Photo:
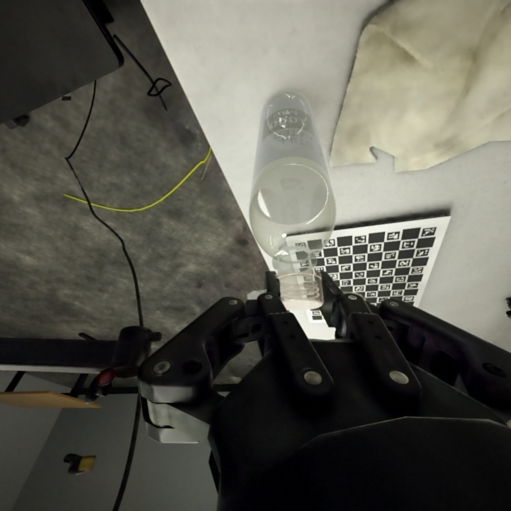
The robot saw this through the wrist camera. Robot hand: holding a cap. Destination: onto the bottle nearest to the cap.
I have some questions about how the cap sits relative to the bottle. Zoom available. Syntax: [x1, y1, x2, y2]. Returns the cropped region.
[250, 240, 350, 340]
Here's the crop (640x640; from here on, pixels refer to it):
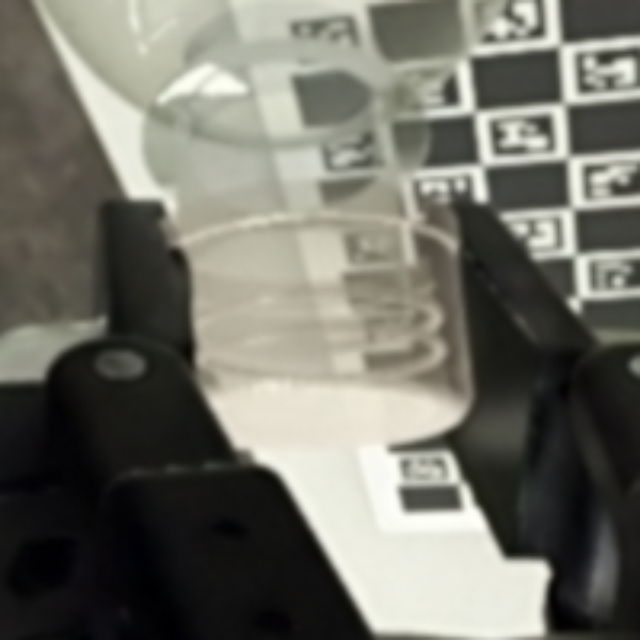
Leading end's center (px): (303, 234)
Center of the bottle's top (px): (284, 155)
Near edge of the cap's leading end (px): (301, 179)
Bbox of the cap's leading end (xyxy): [154, 178, 457, 280]
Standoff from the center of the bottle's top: 11.1 mm
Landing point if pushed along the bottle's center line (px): (298, 151)
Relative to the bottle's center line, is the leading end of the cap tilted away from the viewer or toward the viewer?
Toward
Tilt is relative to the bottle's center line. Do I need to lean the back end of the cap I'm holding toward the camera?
Yes.
